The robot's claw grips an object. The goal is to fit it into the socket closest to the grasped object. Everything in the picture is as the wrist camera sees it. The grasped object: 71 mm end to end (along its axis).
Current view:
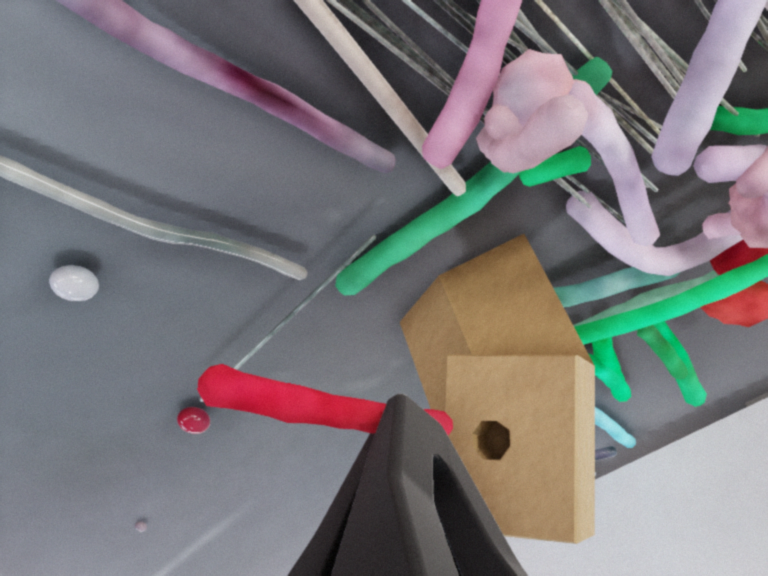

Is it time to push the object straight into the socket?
No. Tilt the object's back end 10 deg toward the camera, pivoting on its leading end. Move the object 2.2 mm down in the image and 7.4 mm toward the camera. Then guide it straight in.
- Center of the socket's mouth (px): [491, 439]
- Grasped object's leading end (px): [445, 425]
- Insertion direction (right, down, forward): [0.42, 0.20, 0.89]
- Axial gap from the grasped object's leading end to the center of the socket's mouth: 10.7 mm
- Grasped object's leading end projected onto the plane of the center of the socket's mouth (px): [461, 427]
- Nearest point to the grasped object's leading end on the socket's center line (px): [476, 438]
